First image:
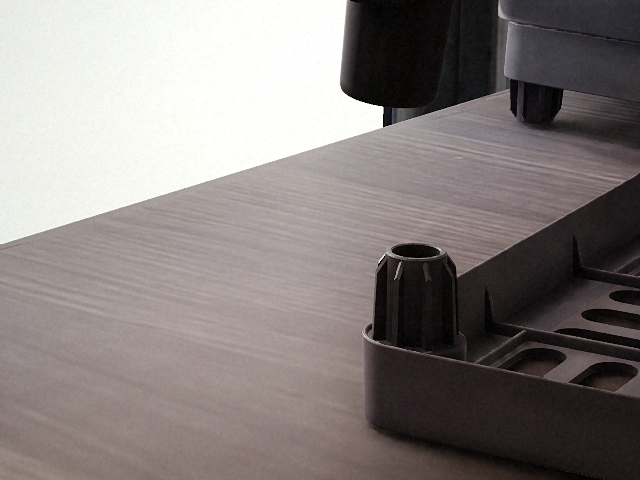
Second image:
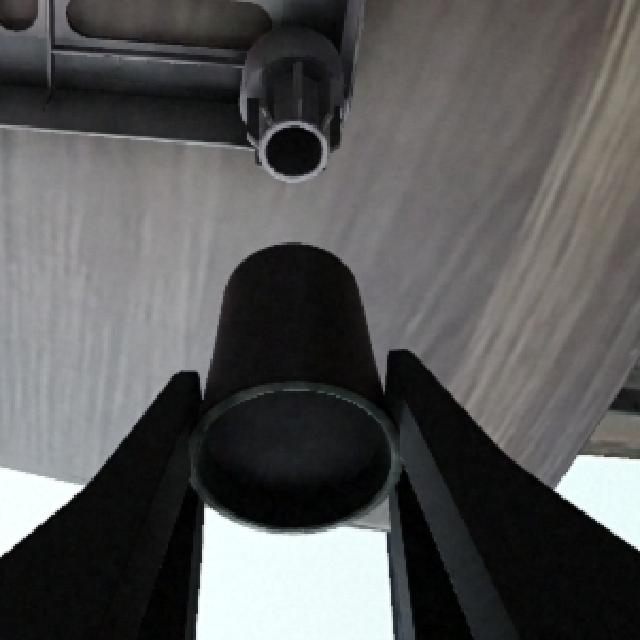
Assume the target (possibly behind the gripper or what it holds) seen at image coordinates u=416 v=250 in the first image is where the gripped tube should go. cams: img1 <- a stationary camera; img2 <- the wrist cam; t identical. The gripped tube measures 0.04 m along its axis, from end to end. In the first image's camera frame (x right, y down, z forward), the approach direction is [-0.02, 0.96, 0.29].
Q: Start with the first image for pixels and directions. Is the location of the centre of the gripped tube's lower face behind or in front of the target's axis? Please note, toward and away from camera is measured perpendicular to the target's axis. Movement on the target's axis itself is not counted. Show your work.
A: The first image: leading end at [387, 95], target at [416, 250]
The second image: leading end at [291, 298], target at [293, 151]
Let g be the gap along the axis, d the offset away from the first image's camera, and s the offset to the right in the first image
s ≈ -7.6 mm
In the first image it looks 35.2 mm out along the axis: 0.96 g + 0.29 d = 35.2
In the second image it looks -0.7 mm across the axis (right is positive): -0.94 d - 0.35 s = -0.7
Solving: g = 35.6 mm, d = 3.6 mm
So: Behind

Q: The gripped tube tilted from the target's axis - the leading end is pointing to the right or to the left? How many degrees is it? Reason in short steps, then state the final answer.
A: Leading end at [387, 95]
20 mm back along its center line: [398, 9]
If it were straight, that would be at [390, 8]
The difference has a component of 8.8 px to the right
At about 4.44 px/mm, that's 8.8 / 4.44 = 2.0 mm
Its back end leans asin(2.0 / 20) = 6° that way, so its leading end points to the left
So: 6° left

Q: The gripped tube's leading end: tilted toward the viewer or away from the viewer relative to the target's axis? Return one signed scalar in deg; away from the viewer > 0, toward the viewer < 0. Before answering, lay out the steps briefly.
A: Leading end at [387, 95]
20 mm back along its center line: [398, 9]
If it were straight, that would be at [390, 8]
The difference has a component of 0.7 px toward the viewer
At about 0.82 px/mm, that's 0.7 / 0.82 = 0.9 mm
Its back end leans asin(0.9 / 20) = 3° that way, so its leading end points away from the viewer
So: 3
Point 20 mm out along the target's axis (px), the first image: [419, 166]
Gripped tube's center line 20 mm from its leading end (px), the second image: [293, 371]
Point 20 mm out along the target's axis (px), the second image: [294, 205]
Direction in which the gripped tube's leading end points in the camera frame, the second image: [0.02, -0.38, 0.92]
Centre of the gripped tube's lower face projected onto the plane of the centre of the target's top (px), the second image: [290, 188]
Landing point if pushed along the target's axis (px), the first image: [383, 244]

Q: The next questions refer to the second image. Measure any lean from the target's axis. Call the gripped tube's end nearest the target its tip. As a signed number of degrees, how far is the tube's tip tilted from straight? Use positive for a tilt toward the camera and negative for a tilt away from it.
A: -6°

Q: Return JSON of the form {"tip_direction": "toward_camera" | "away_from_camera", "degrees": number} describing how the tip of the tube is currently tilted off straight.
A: {"tip_direction": "away_from_camera", "degrees": 6}
